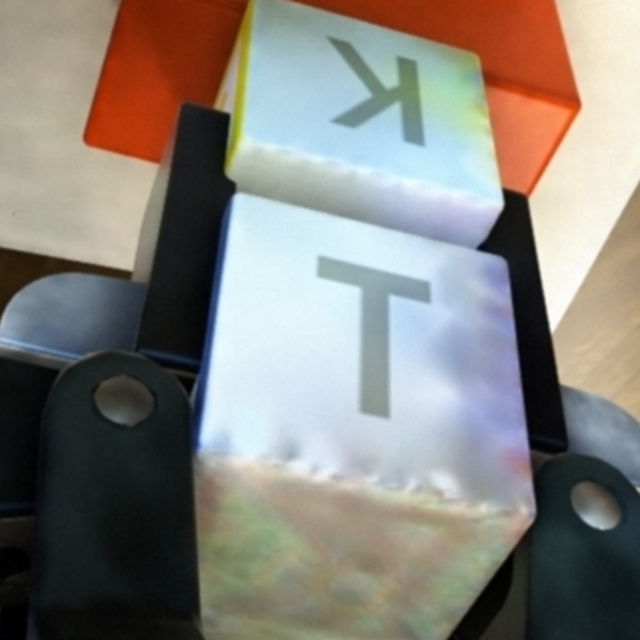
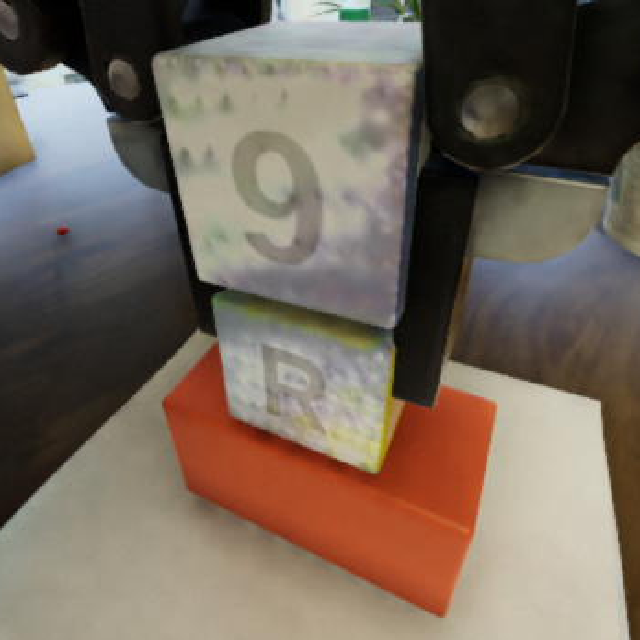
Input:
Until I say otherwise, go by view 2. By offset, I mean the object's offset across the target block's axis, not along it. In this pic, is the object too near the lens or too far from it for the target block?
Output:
Too near
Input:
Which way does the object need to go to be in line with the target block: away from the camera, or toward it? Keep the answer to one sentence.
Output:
It needs to go away from the camera.
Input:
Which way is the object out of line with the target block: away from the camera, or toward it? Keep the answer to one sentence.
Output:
It is out of line toward the camera.
